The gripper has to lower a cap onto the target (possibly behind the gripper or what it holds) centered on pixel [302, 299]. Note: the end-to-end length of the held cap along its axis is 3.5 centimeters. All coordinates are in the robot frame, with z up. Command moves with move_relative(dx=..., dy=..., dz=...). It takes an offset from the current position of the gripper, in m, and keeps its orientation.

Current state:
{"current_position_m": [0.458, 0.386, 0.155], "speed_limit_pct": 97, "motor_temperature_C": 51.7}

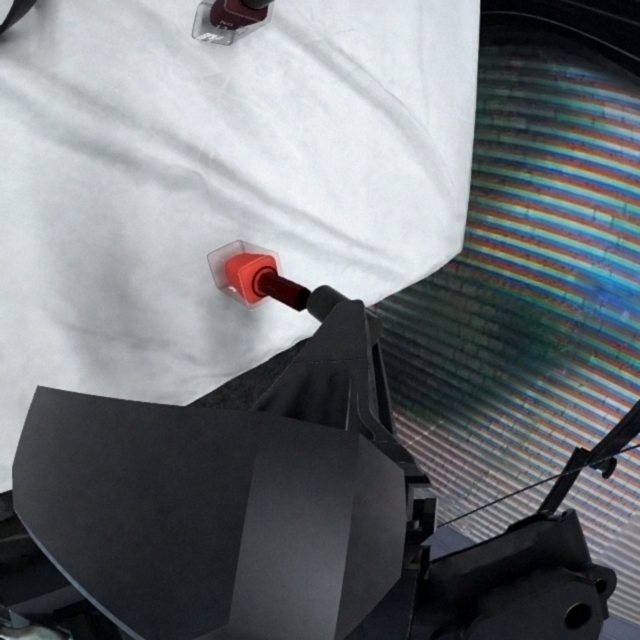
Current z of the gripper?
0.155 m

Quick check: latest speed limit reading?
97%

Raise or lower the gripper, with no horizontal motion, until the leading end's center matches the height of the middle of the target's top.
move_relative(dx=0.000, dy=0.000, dz=-0.006)

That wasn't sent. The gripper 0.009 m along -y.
move_relative(dx=0.000, dy=-0.009, dz=0.000)
